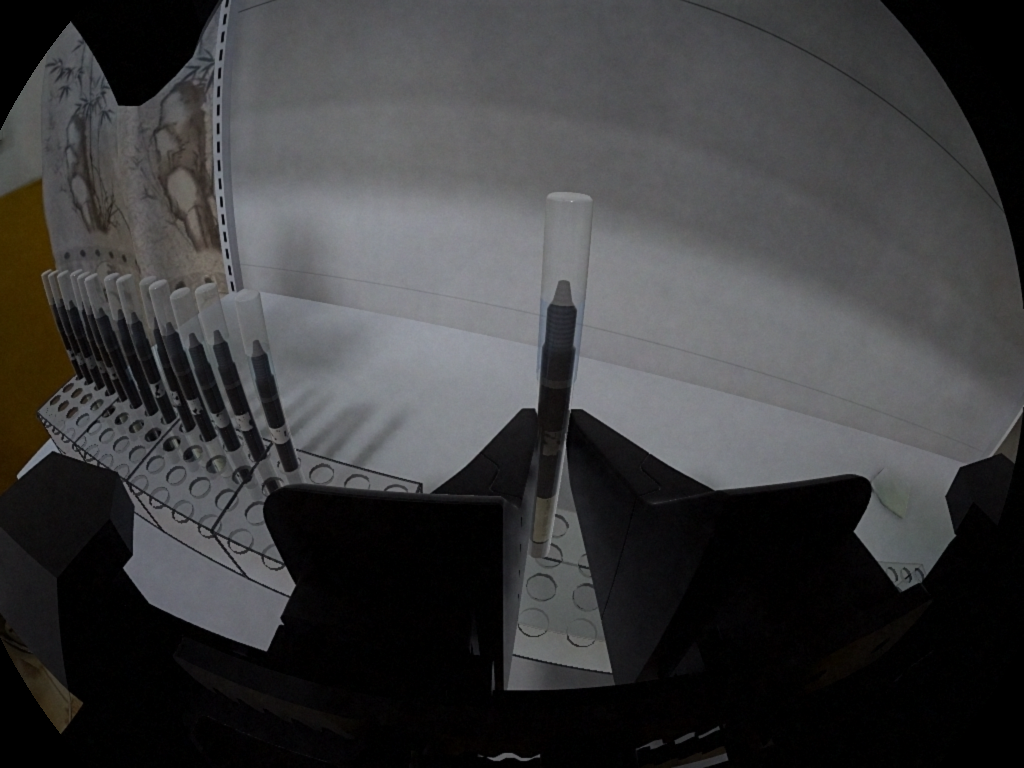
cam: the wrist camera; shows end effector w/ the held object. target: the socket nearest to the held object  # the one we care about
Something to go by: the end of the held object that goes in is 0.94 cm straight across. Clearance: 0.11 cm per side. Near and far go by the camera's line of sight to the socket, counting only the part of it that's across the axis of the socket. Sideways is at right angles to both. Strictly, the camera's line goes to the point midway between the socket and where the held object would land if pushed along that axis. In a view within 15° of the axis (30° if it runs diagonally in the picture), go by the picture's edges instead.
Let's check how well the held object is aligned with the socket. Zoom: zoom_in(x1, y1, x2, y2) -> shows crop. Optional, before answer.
zoom_in(500, 500, 600, 600)
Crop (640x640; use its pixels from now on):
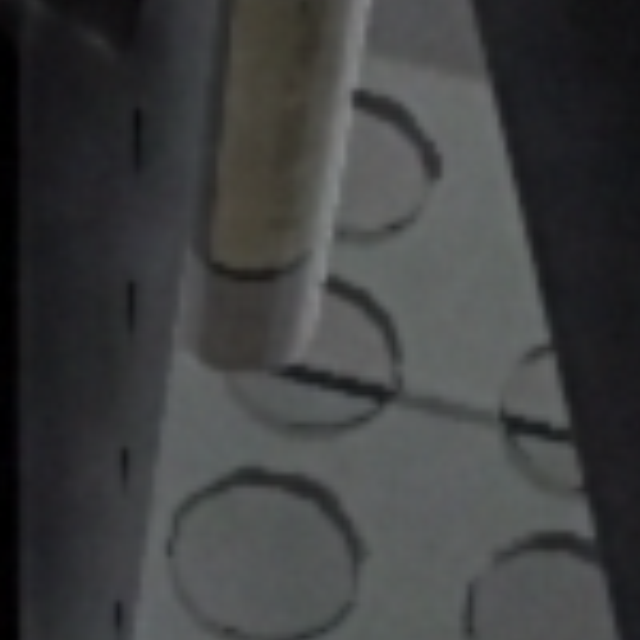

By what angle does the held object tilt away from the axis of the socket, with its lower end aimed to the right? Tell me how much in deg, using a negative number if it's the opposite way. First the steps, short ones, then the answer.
Lower end at (240, 318)
30 mm back along its center line: (272, 50)
If it were straight, that would be at (337, 54)
The difference has a component of 61.2 px to the left
At about 18.17 px/mm, that's 61.2 / 18.17 = 3.4 mm
Its back end leans asin(3.4 / 30) = 7° that way, so its lower end points to the right
=> 7

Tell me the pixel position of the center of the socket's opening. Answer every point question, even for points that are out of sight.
(312, 348)

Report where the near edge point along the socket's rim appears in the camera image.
(284, 421)

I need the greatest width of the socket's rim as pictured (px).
178

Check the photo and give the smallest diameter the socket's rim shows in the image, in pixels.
150

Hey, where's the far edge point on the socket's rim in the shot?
(339, 277)

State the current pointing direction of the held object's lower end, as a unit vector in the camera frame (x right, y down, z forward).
[-0.01, 0.81, 0.59]

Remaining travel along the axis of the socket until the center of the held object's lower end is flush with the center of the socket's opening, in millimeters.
1.9 mm

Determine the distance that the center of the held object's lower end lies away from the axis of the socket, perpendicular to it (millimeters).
5.1
